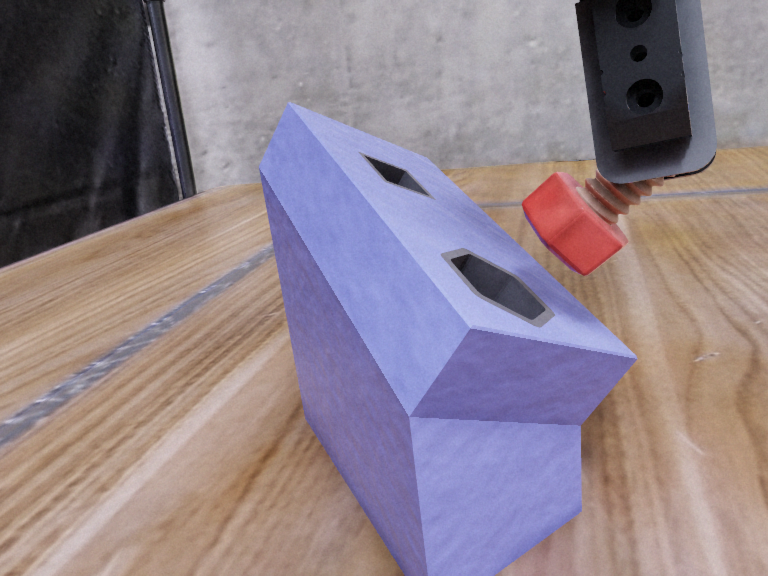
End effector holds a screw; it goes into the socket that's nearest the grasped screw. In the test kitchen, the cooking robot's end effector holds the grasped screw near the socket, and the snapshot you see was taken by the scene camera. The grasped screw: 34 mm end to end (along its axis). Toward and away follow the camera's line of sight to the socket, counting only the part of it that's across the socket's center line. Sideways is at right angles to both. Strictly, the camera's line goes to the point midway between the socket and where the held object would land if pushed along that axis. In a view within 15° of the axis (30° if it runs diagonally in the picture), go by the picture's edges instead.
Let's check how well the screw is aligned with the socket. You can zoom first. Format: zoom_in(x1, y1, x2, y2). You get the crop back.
zoom_in(370, 140, 660, 430)
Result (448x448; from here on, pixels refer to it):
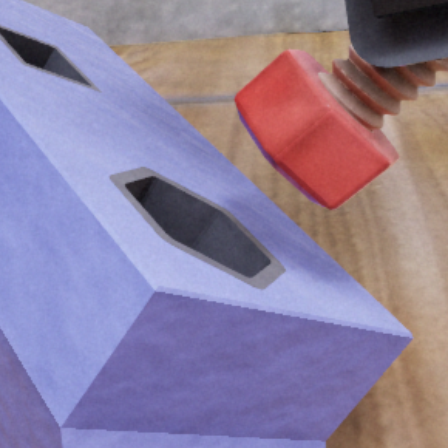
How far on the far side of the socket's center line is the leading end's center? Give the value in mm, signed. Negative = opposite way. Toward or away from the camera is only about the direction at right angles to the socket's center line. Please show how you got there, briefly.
Leading end at [283, 156], socket at [198, 223]
Gap along the axis ≈ 14.1 mm
Pushed straight in, it lands at [231, 229]
Its miss has a component of 13.6 px farther from the camera
Scale that way ≈ 1.82 px/mm
Offset = 13.6 / 1.82 = 7.5 mm
Answer: 7.5
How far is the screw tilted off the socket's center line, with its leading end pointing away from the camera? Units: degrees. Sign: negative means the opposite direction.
2
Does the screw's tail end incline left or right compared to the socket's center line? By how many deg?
right, 14°
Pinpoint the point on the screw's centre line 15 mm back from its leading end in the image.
[362, 89]
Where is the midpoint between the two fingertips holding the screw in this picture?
[443, 3]
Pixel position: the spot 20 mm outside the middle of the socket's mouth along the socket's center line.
[274, 114]
